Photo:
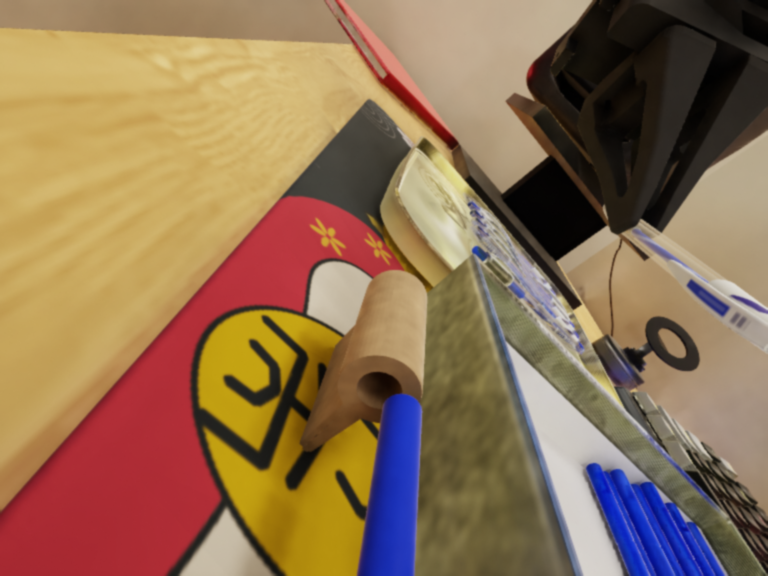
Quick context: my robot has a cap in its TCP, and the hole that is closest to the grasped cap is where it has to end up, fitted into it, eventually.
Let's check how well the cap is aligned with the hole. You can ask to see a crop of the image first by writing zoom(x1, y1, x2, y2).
zoom(260, 296, 540, 576)
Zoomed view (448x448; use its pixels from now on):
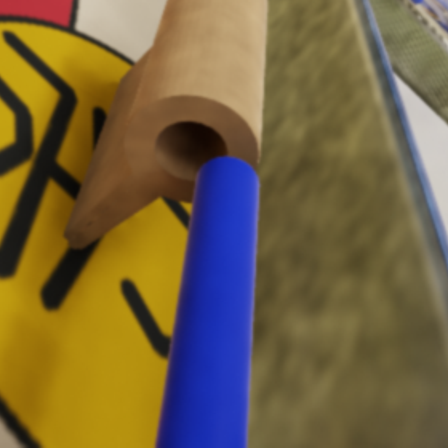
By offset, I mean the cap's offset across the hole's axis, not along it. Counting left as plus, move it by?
4.3 mm
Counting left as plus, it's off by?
-4.3 mm
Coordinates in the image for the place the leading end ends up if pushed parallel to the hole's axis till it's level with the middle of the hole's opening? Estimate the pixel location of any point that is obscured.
(230, 156)
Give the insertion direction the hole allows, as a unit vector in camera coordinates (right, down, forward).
[0.11, -0.44, 0.89]
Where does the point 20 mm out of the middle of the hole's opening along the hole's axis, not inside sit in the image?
(162, 304)
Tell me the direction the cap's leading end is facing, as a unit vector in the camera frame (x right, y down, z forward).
[0.11, -0.48, 0.87]
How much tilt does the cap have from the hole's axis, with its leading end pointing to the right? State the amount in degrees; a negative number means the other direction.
-0.3
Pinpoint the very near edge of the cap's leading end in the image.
(231, 154)
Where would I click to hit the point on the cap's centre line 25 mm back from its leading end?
(203, 420)
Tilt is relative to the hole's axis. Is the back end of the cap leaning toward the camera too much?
No
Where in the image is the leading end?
(227, 178)
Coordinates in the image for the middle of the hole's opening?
(190, 151)
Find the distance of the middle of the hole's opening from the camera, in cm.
8.1 cm
